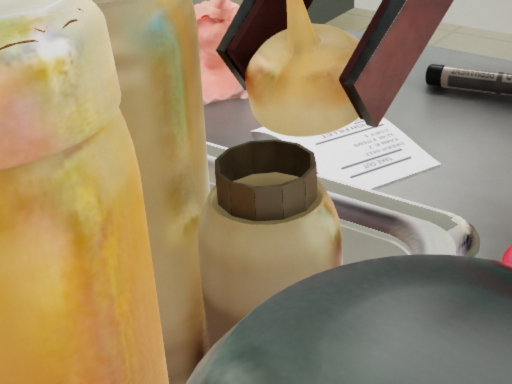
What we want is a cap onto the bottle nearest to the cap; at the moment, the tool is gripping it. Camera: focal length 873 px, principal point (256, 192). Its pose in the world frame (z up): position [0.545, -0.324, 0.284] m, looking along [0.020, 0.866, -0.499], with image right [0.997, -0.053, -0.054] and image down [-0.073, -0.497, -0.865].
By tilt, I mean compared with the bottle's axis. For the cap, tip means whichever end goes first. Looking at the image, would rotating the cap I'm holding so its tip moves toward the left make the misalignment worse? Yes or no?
No
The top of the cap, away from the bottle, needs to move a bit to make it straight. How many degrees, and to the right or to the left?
7.8° to the right
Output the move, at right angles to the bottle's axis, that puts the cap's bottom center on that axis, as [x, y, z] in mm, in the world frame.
[-17.3, 1.4, 0.0]
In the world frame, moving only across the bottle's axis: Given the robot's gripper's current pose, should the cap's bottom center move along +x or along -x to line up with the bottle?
-x
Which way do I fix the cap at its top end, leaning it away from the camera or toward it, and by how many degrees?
Away from the camera, 13.0°
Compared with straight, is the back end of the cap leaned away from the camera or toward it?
Toward the camera
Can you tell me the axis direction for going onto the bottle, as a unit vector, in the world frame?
[0.00, 0.00, -1.00]
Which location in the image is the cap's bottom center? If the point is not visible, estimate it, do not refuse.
(312, 97)
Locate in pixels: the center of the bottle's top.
(265, 162)
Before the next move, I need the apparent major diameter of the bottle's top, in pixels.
100
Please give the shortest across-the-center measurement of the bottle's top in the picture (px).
47
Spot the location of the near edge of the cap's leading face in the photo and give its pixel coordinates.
(317, 137)
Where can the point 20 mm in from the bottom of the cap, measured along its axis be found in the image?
(303, 49)
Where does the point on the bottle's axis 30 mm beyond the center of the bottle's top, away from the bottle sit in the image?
(260, 83)
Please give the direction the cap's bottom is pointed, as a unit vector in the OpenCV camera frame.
[0.19, 0.72, 0.67]
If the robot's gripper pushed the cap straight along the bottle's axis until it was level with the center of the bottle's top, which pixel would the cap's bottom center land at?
(314, 160)
